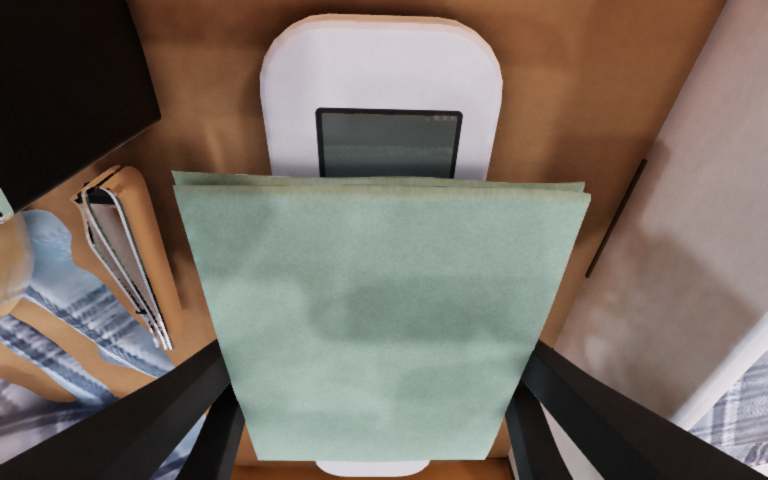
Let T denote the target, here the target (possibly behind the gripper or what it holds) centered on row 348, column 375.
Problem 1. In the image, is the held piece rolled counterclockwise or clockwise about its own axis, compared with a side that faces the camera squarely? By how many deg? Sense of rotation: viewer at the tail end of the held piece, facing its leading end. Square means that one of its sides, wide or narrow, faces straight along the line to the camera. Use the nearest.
clockwise, 1°
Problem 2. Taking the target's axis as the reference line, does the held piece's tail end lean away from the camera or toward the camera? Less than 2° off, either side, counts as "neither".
neither
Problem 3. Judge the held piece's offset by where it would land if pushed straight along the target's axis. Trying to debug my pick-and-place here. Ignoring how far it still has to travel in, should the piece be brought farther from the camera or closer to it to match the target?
Farther
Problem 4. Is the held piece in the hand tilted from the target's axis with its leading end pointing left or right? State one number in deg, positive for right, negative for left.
0
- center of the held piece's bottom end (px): [377, 345]
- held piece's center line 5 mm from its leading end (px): [377, 362]
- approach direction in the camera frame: [-0.01, -0.58, 0.82]
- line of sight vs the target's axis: 51°
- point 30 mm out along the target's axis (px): [373, 470]
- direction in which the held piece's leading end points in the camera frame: [-0.01, -0.60, 0.80]
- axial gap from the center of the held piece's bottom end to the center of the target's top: 1.4 mm
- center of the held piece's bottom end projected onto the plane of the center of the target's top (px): [377, 341]
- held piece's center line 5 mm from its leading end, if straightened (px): [377, 362]
